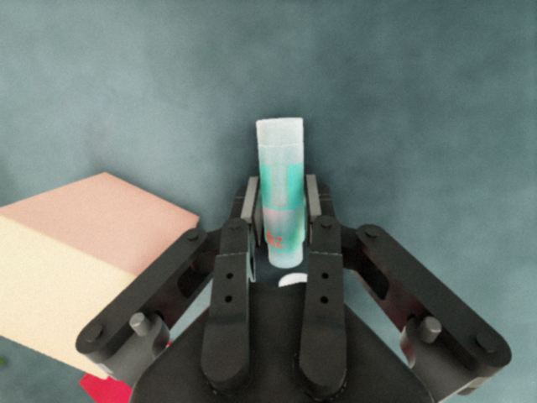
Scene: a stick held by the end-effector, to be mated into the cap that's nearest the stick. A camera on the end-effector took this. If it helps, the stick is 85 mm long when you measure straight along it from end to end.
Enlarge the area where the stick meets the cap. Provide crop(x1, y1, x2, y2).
crop(190, 120, 420, 350)
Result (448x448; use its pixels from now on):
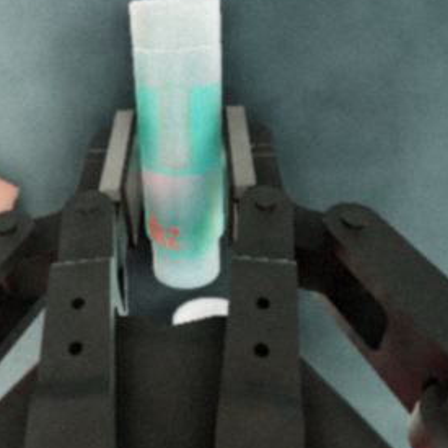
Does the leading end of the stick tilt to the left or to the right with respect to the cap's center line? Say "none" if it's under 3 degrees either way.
none
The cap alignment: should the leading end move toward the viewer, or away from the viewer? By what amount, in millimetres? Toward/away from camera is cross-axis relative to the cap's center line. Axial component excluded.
2.1 mm toward
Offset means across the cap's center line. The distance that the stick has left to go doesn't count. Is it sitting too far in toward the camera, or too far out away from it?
Too far out away from it
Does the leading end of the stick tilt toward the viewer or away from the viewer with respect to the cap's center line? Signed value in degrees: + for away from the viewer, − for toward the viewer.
1
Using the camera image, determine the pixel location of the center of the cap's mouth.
[209, 318]
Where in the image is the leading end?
[186, 270]
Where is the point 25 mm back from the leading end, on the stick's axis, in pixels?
[183, 200]
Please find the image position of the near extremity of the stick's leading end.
[187, 289]
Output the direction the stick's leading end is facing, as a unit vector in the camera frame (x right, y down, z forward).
[0.06, 0.94, 0.35]
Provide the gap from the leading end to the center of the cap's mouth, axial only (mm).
17.5
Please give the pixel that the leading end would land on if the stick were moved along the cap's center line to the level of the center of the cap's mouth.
[189, 315]
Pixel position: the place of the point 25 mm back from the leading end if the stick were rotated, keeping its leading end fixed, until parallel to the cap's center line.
[182, 200]
